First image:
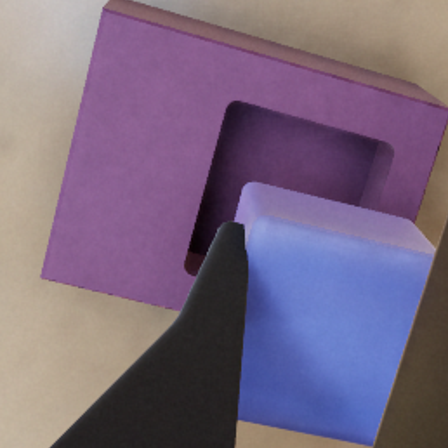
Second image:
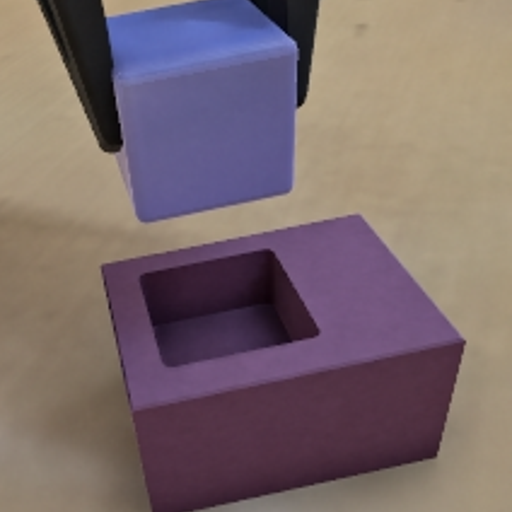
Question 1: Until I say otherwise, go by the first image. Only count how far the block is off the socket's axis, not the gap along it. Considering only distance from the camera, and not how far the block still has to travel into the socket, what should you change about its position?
Move it closer to the camera
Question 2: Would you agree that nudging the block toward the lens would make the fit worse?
No
